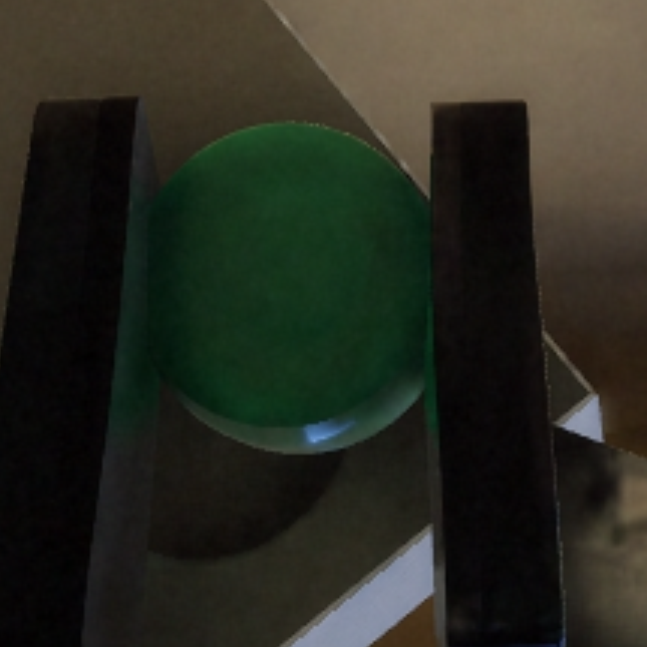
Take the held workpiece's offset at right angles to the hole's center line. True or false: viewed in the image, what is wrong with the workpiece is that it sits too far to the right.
True

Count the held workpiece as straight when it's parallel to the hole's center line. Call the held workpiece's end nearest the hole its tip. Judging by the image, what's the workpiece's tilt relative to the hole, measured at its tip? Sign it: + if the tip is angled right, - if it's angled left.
-4.5°

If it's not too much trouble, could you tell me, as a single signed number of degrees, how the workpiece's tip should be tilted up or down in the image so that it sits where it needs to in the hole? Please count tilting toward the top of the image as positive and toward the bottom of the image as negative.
-7.3°

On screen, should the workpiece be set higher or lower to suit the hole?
lower

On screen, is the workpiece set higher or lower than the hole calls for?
higher

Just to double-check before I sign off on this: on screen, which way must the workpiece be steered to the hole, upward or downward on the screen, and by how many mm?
Downward, 5 mm
